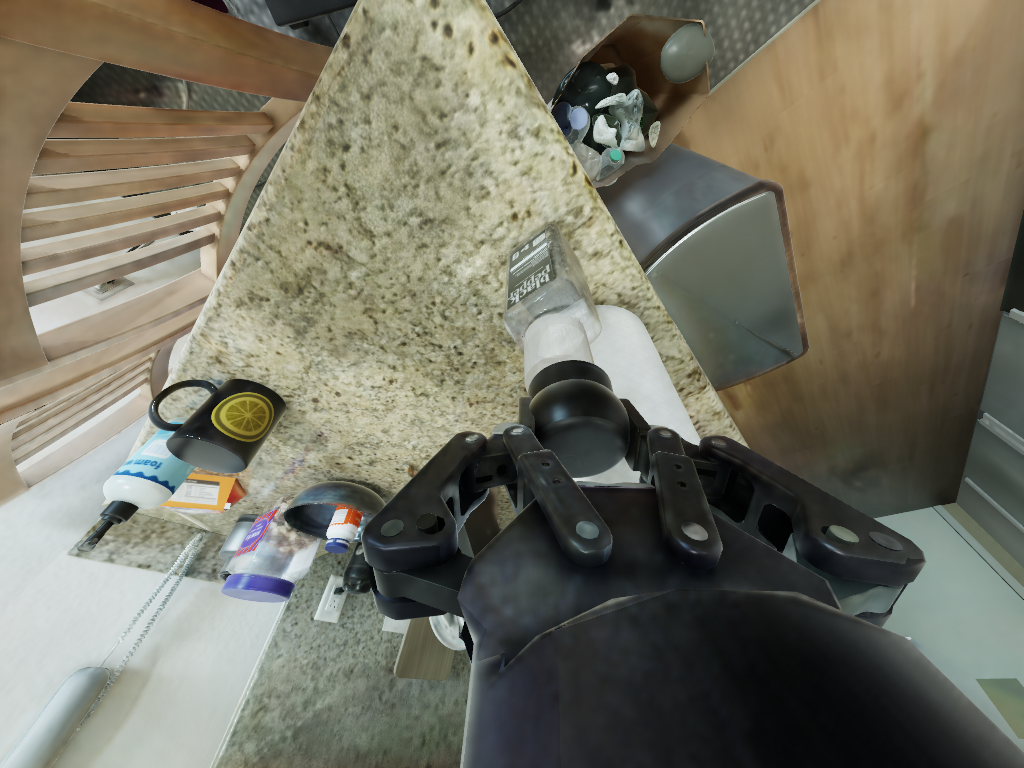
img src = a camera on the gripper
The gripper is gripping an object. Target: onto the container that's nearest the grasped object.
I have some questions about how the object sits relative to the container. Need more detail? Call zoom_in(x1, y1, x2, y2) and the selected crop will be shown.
zoom_in(490, 320, 650, 480)
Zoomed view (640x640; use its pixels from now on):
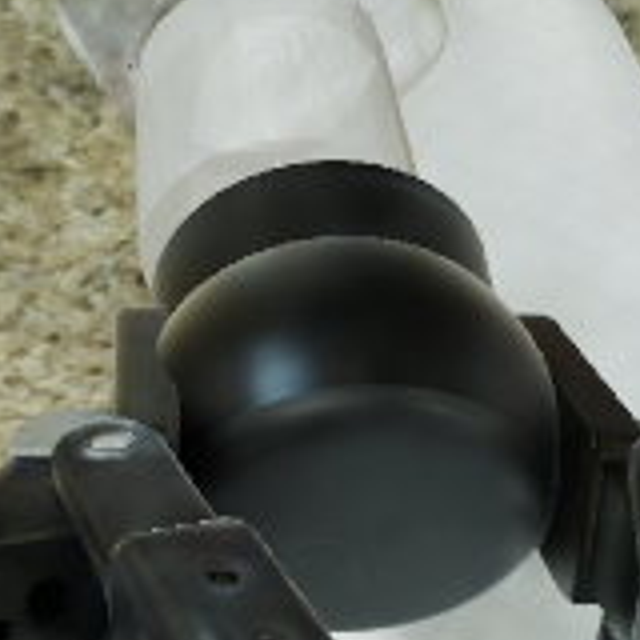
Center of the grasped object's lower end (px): [316, 291]
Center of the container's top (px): [282, 249]
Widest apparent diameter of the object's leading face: 336 px
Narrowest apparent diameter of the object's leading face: 242 px
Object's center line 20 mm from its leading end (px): [333, 393]
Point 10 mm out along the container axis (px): [289, 299]
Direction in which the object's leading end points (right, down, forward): [0.03, -0.65, 0.75]
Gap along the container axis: 4.9 mm
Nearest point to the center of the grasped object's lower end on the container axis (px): [285, 273]
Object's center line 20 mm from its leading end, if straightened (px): [334, 399]
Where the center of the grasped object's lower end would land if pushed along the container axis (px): [312, 267]
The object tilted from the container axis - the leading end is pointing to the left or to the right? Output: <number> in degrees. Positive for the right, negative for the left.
0
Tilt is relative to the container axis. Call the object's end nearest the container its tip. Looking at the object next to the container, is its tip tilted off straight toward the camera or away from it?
Its tip is tilted off away from the camera.
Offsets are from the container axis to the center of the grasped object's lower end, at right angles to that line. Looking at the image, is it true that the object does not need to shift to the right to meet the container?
Yes
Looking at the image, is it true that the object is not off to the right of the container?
No
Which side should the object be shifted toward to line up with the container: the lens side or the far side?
the lens side
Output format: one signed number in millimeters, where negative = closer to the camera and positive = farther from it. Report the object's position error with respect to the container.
4.5
